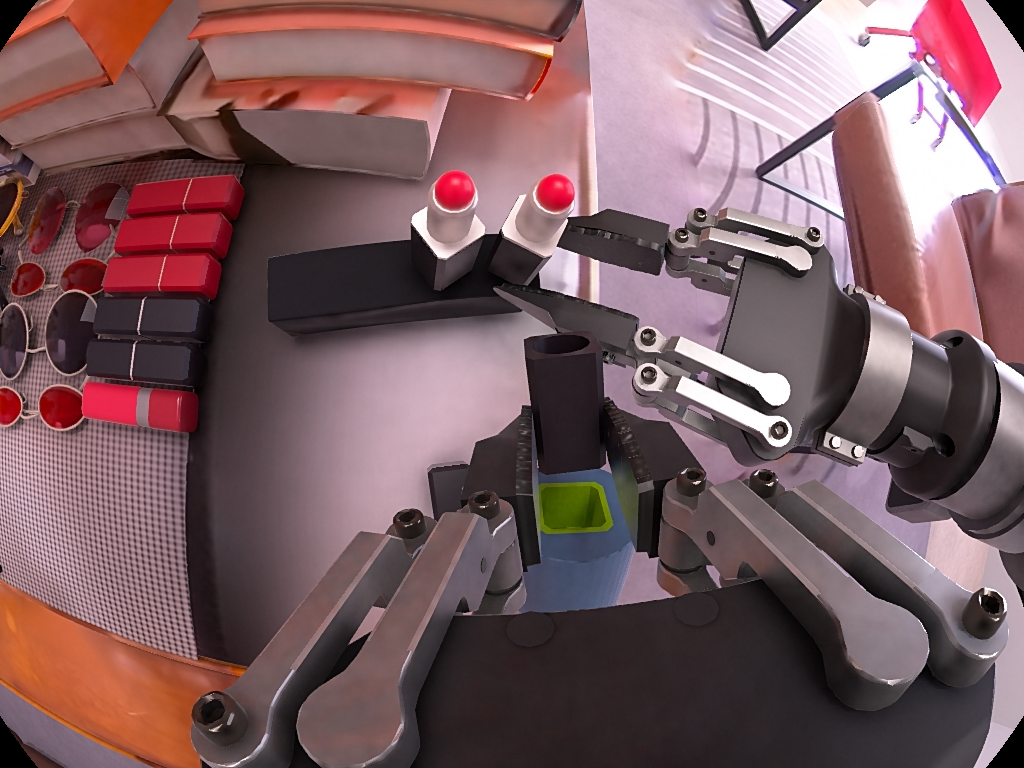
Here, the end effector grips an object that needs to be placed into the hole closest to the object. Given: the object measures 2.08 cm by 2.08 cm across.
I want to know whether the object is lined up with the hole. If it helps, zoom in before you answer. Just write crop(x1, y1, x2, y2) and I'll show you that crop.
crop(430, 250, 760, 580)
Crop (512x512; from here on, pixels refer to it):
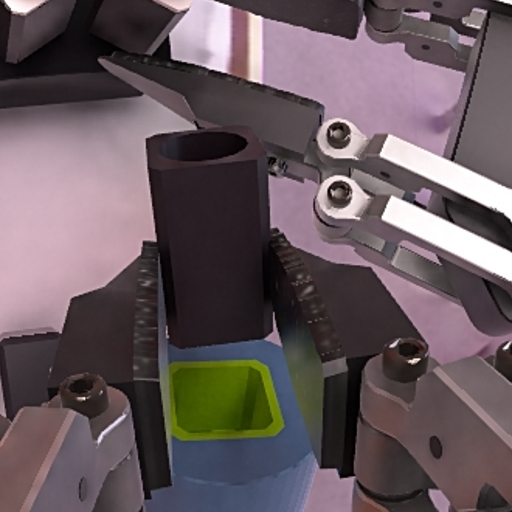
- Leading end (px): [217, 322]
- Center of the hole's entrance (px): [220, 397]
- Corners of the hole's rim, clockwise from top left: [171, 368], [258, 365], [275, 428], [177, 433]
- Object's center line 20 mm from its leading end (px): [210, 237]
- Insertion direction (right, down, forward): [0.00, 0.89, 0.46]
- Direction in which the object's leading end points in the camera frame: [0.13, 0.91, 0.39]
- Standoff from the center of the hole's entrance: 25.8 mm
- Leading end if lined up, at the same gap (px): [230, 310]
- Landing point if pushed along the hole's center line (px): [208, 410]
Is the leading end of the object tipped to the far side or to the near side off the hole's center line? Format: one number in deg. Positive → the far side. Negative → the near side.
-3
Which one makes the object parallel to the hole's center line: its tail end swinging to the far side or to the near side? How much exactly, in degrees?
Near side, 3°
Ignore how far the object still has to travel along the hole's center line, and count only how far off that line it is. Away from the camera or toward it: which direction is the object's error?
Toward the camera.
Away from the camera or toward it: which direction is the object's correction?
Away from the camera.
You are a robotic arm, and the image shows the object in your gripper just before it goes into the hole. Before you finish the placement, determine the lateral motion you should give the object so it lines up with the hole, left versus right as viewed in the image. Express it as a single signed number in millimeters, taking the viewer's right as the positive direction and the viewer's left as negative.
+2.6 mm
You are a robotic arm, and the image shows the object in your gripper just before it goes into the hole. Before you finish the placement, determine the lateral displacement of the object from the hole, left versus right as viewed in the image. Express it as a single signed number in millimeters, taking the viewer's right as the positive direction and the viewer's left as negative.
-2.6 mm
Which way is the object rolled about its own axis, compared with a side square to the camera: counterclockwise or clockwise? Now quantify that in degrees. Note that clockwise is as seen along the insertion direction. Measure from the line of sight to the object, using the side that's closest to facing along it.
Counterclockwise, 4°
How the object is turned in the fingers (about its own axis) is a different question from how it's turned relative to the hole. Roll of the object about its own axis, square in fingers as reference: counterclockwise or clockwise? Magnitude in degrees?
Counterclockwise, 1°
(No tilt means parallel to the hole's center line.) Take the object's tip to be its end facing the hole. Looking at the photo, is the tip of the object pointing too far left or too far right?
It's pointing too far right.
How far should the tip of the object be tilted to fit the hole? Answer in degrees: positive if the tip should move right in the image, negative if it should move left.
-8°
